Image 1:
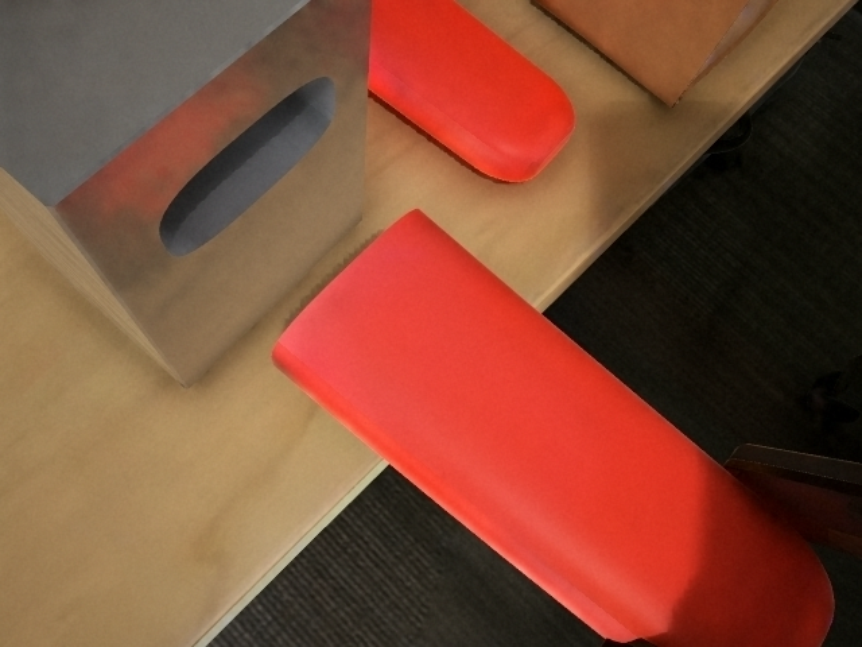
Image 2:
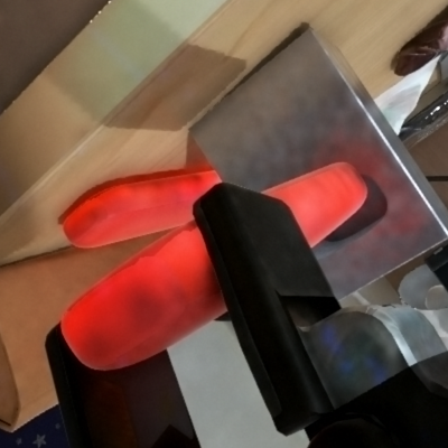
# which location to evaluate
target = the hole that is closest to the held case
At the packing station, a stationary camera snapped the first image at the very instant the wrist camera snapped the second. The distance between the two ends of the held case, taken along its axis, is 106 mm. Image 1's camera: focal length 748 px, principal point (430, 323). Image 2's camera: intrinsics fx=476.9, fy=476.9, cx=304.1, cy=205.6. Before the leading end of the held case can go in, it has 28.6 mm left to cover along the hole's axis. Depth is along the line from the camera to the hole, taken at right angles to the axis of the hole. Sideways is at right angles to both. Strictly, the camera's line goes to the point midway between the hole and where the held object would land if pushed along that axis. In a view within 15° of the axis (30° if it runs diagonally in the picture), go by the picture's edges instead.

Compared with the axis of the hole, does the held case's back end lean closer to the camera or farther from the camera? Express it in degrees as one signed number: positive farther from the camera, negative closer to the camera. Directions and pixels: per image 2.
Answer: 0
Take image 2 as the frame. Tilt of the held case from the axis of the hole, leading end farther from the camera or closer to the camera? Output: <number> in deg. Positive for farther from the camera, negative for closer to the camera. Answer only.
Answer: 0
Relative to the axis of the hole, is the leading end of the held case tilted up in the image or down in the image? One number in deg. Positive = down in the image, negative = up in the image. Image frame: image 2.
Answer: -1
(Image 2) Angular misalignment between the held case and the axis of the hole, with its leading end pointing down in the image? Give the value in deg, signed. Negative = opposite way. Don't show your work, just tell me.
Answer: -1
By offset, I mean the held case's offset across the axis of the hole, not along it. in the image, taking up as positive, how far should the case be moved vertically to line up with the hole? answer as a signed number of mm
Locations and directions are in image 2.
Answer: -7.8 mm
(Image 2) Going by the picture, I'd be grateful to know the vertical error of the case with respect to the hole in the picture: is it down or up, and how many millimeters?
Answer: Up, 7.8 mm
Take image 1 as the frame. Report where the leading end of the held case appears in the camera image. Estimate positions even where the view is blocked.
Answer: (348, 286)
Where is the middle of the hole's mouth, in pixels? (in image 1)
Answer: (254, 166)
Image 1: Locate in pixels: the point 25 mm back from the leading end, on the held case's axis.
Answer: (445, 366)
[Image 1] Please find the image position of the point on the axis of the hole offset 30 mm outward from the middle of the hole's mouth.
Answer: (368, 261)
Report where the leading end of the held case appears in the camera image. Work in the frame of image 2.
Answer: (311, 208)
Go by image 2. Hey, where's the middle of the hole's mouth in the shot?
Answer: (333, 219)
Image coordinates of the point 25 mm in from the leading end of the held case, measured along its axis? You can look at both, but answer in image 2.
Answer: (290, 221)
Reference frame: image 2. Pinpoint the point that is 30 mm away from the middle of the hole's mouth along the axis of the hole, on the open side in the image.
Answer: (313, 232)
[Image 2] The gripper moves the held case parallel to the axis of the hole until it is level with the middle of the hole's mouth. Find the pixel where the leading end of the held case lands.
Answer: (331, 198)
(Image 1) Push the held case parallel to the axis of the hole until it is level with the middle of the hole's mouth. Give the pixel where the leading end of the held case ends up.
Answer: (244, 198)
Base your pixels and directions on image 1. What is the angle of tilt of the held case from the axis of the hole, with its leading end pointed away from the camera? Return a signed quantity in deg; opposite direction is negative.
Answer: 1
